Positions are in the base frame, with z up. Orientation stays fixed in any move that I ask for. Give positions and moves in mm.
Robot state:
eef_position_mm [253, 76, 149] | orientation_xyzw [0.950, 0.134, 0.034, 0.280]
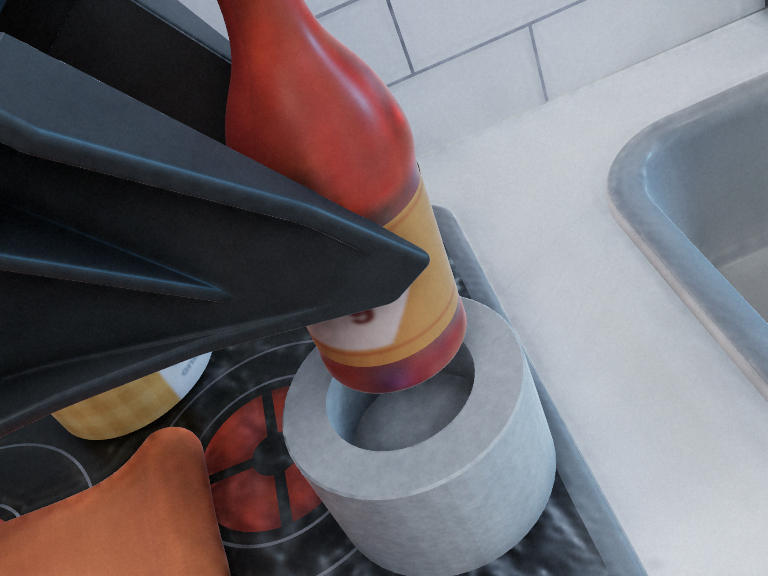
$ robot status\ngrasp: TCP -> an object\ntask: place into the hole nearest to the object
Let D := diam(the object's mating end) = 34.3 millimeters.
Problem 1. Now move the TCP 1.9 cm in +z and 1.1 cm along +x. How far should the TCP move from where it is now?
[11, 0, 19]
